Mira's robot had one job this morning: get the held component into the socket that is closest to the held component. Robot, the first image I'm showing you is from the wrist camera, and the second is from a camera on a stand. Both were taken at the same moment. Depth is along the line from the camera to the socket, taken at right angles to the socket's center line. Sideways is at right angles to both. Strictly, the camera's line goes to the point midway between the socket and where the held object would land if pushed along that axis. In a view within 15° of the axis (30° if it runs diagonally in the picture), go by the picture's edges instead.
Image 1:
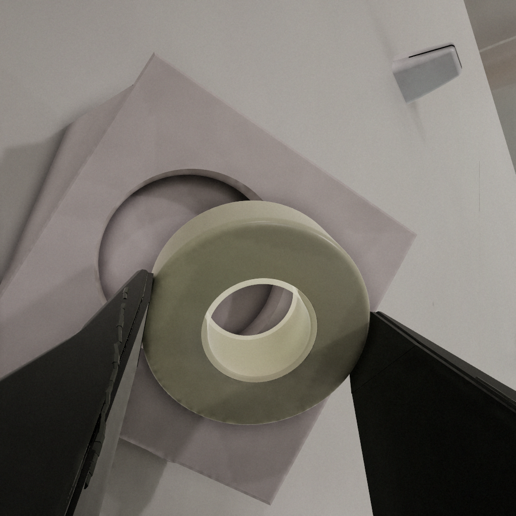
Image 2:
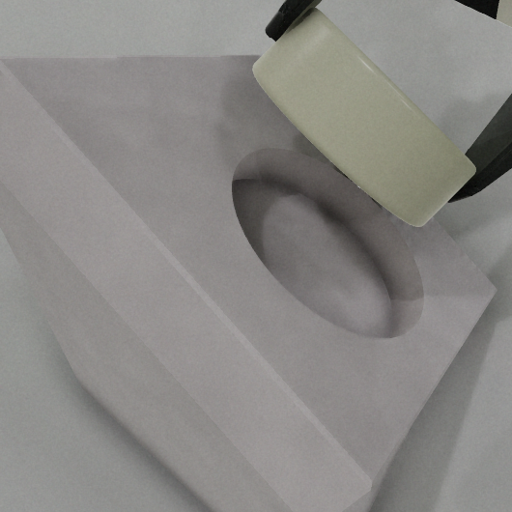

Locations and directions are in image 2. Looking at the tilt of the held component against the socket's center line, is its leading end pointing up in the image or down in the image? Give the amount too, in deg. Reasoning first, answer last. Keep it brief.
Leading end at [338, 150]
10 mm back along its center line: [372, 116]
If it were straight, that would be at [370, 118]
The difference has a component of 0.6 px up in the image
At about 4.91 px/mm, that's 0.6 / 4.91 = 0.1 mm
Its tail end leans asin(0.1 / 10) = 1° that way, so its leading end points down in the image
So: down, 1°
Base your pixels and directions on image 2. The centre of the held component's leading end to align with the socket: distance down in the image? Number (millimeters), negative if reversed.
12.9
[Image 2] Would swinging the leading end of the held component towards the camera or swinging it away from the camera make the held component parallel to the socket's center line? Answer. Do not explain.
away
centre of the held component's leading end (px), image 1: [249, 296]
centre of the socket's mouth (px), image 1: [195, 265]
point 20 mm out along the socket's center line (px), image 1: [206, 270]
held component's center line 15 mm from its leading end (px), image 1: [258, 325]
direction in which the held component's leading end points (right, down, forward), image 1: [-0.14, -0.34, 0.93]
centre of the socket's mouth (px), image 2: [337, 237]
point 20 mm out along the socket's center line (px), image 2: [399, 178]
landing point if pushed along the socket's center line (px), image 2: [297, 192]
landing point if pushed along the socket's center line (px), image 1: [237, 289]
